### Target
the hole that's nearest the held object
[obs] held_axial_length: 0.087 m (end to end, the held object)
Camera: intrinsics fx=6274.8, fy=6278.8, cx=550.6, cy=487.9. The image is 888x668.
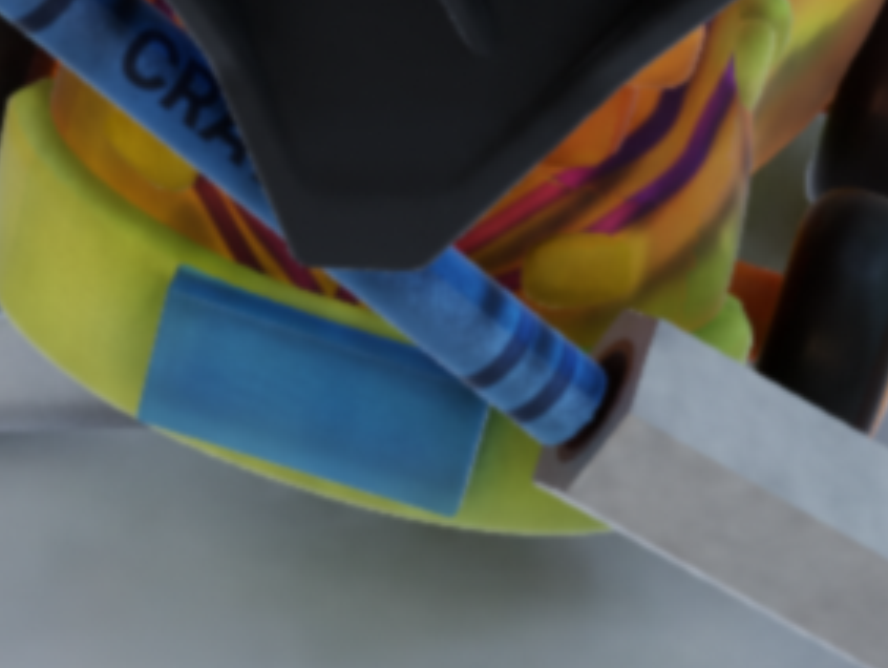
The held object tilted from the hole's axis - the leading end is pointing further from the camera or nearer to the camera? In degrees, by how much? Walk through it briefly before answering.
If it were straight, the held object would be seen about 72° from end-on
It's seen about 61° from end-on
Its tail end leans 72 - 61 = 11° nearer to the camera, so its leading end points further from the camera
Final answer: 11 deg further
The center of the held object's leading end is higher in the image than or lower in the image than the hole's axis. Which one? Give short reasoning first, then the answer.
Leading end at (573, 407), hole at (594, 400)
Gap along the axis ≈ 1.6 mm
Pushed straight in, it lands at (588, 415)
Its miss has a component of 16.4 px toward the bottom of the picture
Scale that way ≈ 11.18 px/mm
Offset = 16.4 / 11.18 = 1.5 mm
Final answer: lower
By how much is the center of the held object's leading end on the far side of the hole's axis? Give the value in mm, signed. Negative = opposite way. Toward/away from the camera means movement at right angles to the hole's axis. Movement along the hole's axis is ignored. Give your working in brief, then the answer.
Leading end at (573, 407), hole at (594, 400)
Gap along the axis ≈ 1.6 mm
Pushed straight in, it lands at (588, 415)
Its miss has a component of 1.7 px nearer to the camera
Scale that way ≈ 3.51 px/mm
Offset = 1.7 / 3.51 = 0.5 mm
Final answer: -0.5
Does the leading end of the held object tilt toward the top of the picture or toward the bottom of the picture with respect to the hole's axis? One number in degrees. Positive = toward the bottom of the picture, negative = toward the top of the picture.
8
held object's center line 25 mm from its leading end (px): (377, 250)
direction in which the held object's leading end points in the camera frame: [0.69, 0.54, 0.48]
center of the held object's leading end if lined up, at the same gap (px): (580, 392)
